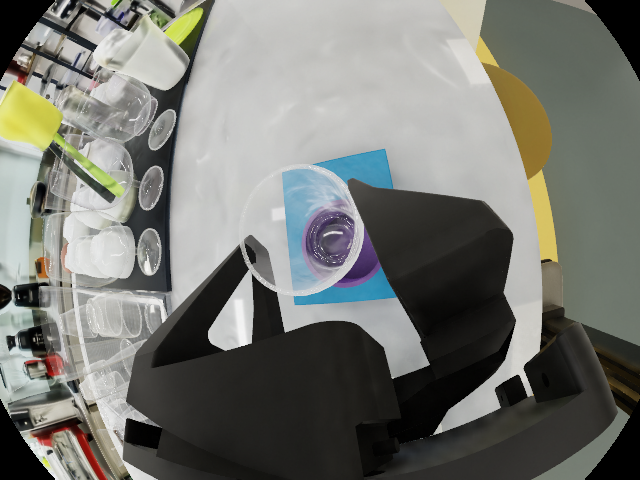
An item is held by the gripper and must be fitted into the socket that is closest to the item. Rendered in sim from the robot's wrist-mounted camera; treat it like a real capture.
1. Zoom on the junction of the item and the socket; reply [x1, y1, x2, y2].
[270, 140, 420, 290]
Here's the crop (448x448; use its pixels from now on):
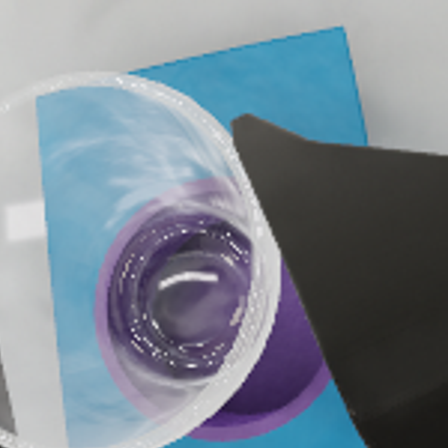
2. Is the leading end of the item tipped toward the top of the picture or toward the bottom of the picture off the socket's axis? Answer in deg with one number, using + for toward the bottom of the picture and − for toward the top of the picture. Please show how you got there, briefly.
Leading end at (191, 297)
50 mm back along its center line: (92, 267)
If it were straight, that would be at (94, 272)
The difference has a component of 4.7 px toward the top of the picture
At about 7.13 px/mm, that's 4.7 / 7.13 = 0.7 mm
Its tail end leans asin(0.7 / 50) = 1° that way, so its leading end points toward the bottom of the picture
=> +1
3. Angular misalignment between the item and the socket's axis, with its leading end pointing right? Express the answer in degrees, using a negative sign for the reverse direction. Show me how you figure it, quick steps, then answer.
Leading end at (191, 297)
50 mm back along its center line: (92, 267)
If it were straight, that would be at (94, 272)
The difference has a component of 1.8 px left
At about 6.59 px/mm, that's 1.8 / 6.59 = 0.3 mm
Its tail end leans asin(0.3 / 50) = 0° that way
=> 0
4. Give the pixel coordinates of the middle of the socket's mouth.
(217, 307)
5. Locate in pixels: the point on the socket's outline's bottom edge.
(217, 427)
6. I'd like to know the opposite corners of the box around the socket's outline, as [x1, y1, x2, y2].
[107, 190, 336, 426]
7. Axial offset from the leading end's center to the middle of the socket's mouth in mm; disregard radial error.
Unclear when looking along the axis: probably 0 to 9 mm. A side view would settle it.
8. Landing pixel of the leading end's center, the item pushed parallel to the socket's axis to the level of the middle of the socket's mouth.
(195, 298)
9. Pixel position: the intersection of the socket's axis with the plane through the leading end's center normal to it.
(213, 306)
